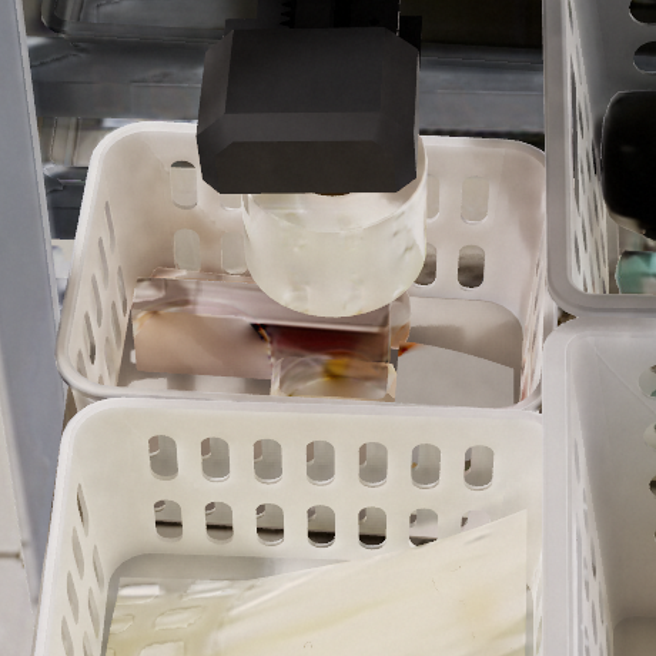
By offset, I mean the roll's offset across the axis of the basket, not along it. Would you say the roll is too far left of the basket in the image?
No
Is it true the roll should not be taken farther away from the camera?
Yes
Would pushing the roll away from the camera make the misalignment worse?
Yes
